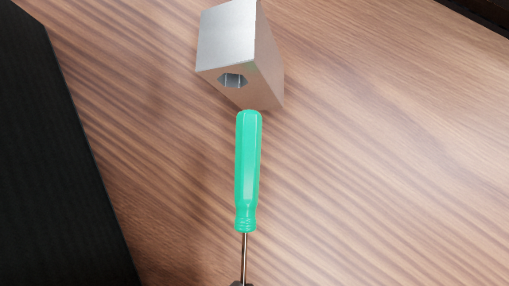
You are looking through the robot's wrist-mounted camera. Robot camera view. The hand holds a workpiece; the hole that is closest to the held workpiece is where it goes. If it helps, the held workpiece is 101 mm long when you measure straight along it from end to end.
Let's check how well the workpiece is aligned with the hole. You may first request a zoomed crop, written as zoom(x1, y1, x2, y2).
zoom(130, 30, 330, 230)
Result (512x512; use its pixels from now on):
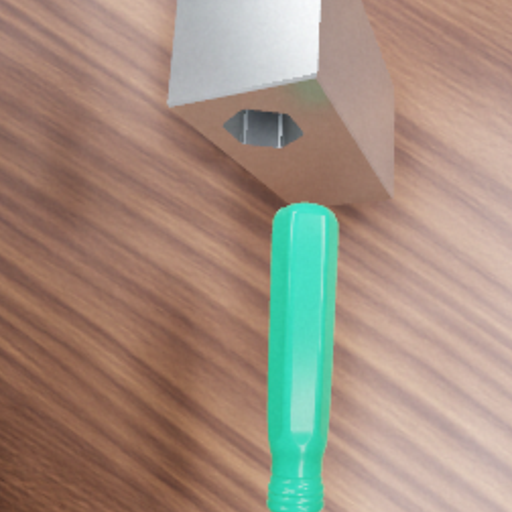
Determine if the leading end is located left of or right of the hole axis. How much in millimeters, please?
right, 8.3 mm
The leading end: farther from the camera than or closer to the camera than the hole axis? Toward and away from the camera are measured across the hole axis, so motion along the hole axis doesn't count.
farther
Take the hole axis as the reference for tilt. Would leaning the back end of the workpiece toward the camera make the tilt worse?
No
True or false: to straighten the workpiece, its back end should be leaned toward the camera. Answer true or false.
true
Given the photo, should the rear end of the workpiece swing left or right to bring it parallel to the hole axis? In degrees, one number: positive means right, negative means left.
0
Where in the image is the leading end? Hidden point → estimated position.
(306,206)
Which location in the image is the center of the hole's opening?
(263,130)
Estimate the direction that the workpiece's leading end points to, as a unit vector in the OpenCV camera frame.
[0.03, -0.99, 0.13]
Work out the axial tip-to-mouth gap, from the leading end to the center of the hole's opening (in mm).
13.0 mm
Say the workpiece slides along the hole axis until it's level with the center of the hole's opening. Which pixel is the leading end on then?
(309,138)
